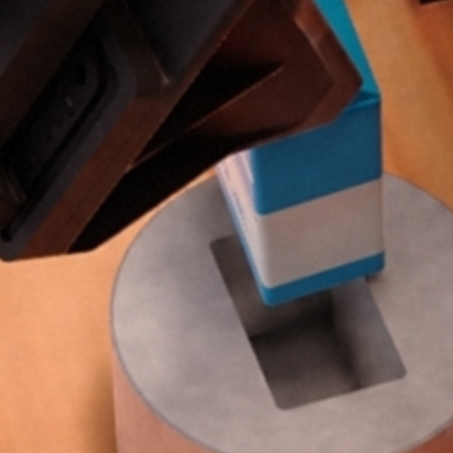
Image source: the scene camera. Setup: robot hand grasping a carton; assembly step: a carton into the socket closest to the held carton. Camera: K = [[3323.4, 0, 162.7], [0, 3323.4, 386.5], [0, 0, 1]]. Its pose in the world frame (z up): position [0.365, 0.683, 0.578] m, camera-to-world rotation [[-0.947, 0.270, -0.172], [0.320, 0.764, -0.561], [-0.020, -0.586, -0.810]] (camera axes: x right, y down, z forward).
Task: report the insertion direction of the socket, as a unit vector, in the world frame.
[0.00, 0.00, -1.00]
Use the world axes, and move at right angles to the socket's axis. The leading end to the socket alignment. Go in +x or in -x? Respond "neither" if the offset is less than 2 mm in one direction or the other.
+x
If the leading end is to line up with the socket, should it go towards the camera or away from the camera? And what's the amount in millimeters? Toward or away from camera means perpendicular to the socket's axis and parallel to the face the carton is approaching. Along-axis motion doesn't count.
23.3 mm towards
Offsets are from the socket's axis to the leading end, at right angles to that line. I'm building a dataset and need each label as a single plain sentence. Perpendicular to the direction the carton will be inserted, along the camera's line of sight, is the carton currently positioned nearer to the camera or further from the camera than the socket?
It is positioned further from the camera.
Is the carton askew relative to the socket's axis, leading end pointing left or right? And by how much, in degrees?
2° right
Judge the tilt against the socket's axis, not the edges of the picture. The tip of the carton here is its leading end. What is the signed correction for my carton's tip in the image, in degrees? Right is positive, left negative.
-2°
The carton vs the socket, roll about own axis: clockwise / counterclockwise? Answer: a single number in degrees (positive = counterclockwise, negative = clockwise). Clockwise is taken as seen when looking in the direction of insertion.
-1
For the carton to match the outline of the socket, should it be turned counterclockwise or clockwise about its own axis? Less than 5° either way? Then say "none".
none
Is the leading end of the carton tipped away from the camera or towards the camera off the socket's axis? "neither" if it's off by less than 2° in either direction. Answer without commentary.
away
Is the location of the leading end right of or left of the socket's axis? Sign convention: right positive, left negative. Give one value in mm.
-3.3
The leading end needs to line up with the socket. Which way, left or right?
right
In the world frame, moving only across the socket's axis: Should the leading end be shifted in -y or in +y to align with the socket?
+y
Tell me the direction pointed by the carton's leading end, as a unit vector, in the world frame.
[-0.12, -0.19, -0.98]
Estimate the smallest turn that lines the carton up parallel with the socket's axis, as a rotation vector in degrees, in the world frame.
[11, -7, 0]
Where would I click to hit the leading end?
(292, 199)
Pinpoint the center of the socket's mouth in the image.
(306, 307)
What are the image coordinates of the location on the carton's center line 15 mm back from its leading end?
(290, 166)
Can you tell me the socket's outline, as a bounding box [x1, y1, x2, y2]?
[207, 208, 409, 412]
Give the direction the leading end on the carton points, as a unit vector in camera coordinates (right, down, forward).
[0.07, 0.40, 0.91]
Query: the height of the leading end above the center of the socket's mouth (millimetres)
5.9
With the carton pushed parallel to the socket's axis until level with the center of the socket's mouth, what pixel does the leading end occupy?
(292, 217)
